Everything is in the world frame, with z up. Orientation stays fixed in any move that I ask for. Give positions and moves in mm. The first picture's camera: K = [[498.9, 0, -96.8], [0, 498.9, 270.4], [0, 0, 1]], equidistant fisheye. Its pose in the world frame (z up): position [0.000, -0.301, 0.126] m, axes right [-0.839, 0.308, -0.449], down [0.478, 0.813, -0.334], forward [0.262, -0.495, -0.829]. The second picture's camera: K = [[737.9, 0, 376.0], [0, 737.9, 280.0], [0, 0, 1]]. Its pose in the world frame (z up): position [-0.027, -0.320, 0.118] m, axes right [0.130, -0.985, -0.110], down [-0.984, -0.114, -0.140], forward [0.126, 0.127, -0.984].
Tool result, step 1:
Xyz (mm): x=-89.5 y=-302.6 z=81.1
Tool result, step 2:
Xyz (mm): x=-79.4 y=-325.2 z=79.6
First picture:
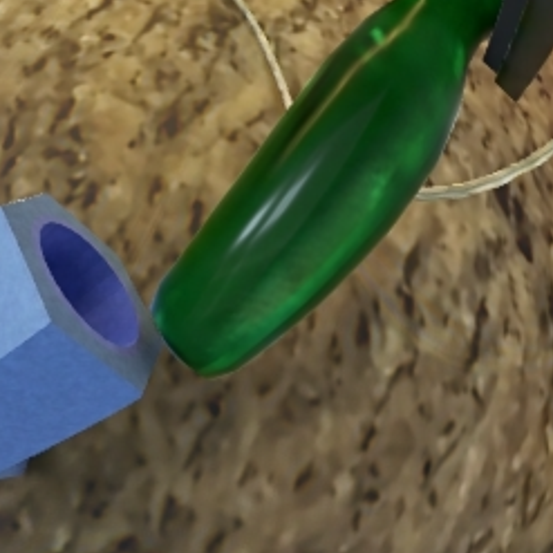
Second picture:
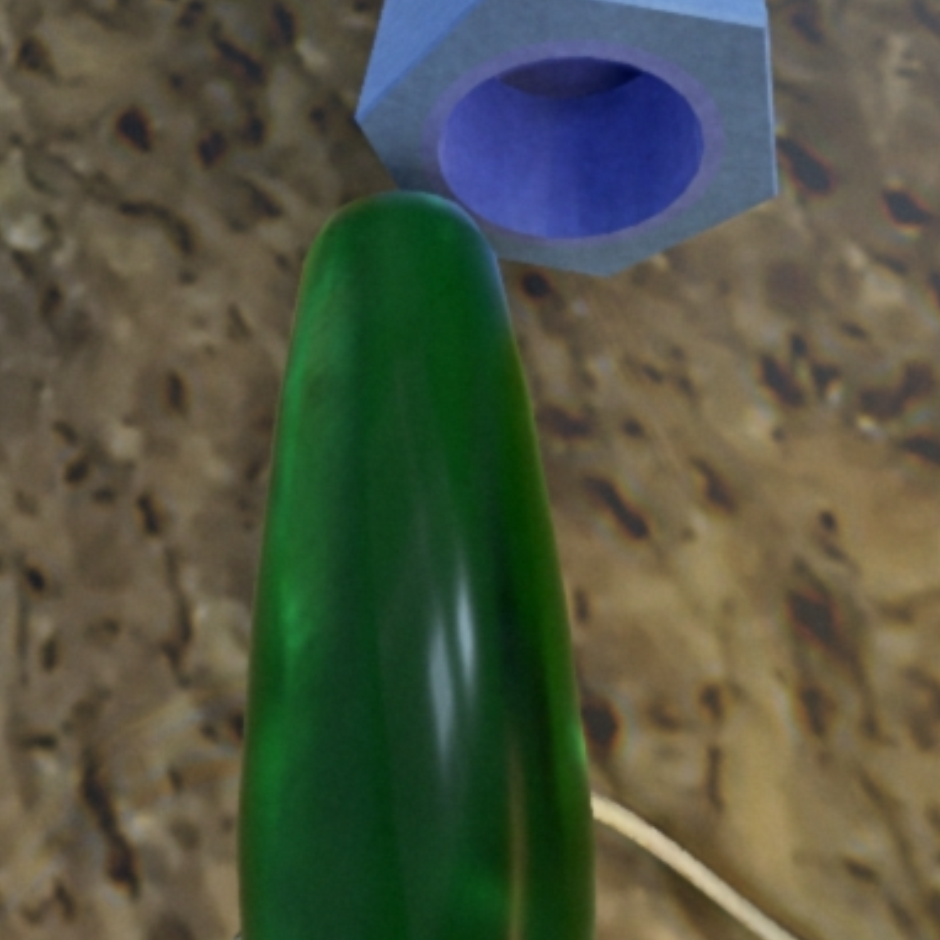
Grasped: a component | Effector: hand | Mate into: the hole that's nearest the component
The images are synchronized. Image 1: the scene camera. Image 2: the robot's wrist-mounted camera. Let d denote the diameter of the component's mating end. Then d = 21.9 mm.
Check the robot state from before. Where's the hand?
x=-79.4 y=-325.2 z=79.6
